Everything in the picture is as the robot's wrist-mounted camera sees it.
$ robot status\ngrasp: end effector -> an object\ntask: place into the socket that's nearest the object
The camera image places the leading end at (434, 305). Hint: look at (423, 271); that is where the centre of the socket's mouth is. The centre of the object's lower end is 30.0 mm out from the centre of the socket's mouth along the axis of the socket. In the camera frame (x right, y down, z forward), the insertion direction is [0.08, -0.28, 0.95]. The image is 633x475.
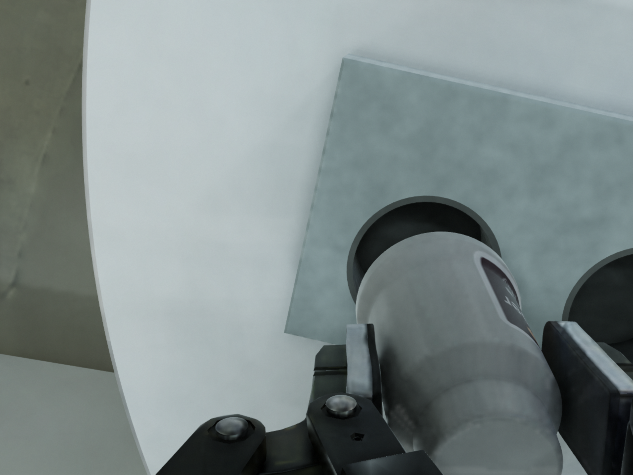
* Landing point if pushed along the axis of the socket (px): (427, 270)
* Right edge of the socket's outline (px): (495, 256)

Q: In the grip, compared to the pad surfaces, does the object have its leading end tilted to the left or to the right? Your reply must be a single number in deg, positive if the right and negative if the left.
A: 0
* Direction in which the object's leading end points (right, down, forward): [0.02, -0.36, 0.93]

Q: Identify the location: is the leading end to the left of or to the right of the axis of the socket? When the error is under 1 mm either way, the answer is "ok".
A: Right

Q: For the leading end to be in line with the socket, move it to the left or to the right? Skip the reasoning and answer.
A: Left

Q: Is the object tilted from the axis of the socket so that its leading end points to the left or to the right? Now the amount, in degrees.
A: Left, 3°

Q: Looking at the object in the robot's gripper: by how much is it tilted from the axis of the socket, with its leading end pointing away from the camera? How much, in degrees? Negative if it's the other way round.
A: -5
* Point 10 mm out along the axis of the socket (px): (425, 281)
